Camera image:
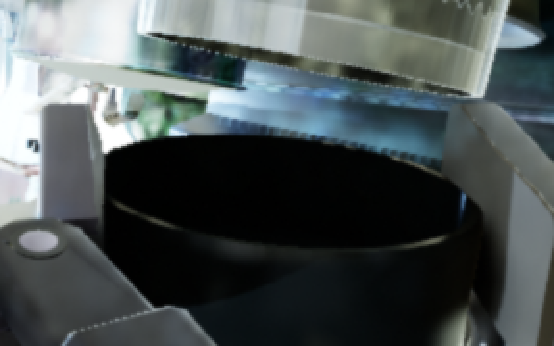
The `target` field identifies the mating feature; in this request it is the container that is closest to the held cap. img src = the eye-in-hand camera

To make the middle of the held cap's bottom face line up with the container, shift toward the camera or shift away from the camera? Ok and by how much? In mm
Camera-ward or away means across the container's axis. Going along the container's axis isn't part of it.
Hard to tell from this view: probably between 20.0 mm toward and 4.0 mm away. I'd look again from closer, or from another side.

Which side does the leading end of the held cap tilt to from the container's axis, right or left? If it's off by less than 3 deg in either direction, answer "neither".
left

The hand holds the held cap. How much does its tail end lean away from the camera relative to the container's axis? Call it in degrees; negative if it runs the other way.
13.3

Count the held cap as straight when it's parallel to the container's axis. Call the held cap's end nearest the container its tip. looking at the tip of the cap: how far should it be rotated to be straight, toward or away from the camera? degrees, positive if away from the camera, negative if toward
+13.3°

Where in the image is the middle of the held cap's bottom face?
[279, 183]

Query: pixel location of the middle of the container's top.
[304, 66]

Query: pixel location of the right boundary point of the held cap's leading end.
[483, 205]

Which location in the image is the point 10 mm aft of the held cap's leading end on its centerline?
[274, 251]

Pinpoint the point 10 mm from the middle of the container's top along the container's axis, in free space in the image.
[292, 136]

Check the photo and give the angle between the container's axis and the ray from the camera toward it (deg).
87.3

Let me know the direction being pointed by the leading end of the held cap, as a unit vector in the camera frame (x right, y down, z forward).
[0.05, -0.99, -0.16]

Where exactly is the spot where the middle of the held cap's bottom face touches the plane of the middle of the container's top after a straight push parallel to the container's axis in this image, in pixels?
[300, 65]

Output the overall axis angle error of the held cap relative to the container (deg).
14.2
